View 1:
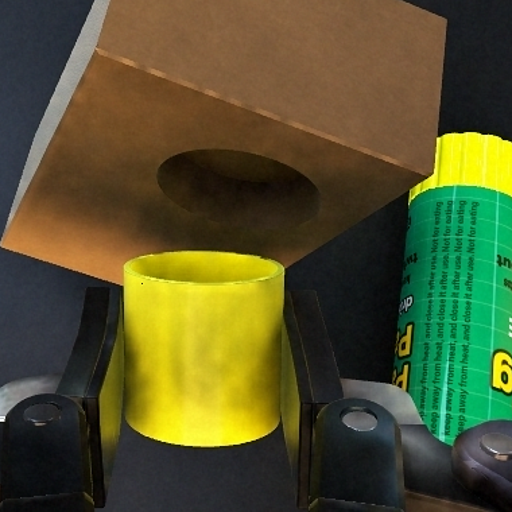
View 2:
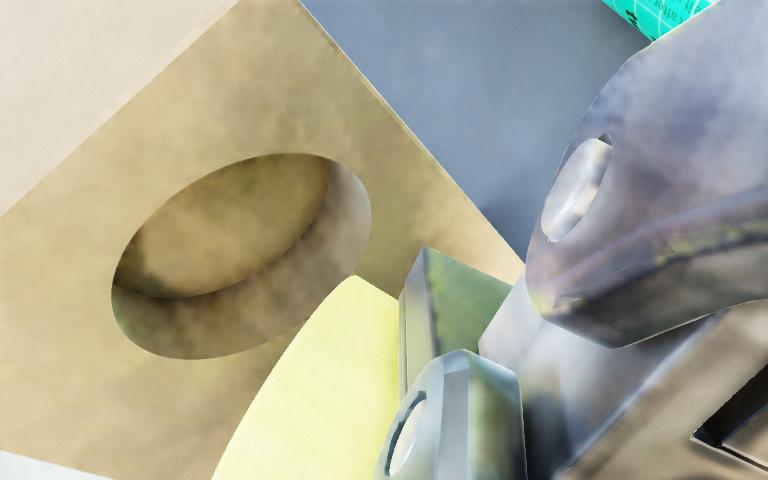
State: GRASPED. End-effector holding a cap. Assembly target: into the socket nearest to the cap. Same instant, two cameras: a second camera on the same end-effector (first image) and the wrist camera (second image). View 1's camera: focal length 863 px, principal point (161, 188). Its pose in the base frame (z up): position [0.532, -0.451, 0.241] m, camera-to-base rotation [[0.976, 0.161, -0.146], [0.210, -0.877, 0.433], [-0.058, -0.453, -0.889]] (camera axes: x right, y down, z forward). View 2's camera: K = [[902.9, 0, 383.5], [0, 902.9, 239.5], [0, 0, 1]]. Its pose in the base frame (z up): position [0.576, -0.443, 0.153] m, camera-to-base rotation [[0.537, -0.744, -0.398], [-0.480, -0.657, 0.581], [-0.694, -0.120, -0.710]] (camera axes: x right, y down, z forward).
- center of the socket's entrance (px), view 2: (249, 264)
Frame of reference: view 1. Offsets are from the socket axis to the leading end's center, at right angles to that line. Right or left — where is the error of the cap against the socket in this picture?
Left
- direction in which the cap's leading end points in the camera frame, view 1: [0.00, -0.99, -0.12]
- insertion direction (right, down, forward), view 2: [-0.48, -0.66, 0.58]
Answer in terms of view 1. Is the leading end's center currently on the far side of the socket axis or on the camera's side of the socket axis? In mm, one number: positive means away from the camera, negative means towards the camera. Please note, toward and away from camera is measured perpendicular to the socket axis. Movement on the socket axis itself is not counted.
-1.5
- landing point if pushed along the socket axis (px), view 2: (223, 284)
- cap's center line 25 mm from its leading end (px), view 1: (202, 394)
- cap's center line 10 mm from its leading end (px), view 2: (362, 444)
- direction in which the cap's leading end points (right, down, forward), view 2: [-0.85, -0.50, 0.14]
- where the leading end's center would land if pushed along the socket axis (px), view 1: (220, 184)
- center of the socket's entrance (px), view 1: (237, 192)
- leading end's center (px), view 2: (283, 394)
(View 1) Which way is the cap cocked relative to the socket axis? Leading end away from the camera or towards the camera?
towards
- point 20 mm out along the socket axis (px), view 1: (219, 285)
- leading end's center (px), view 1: (203, 265)
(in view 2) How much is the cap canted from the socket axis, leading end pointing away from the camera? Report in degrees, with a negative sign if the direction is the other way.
-22
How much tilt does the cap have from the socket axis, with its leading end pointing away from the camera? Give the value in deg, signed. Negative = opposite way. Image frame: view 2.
-22
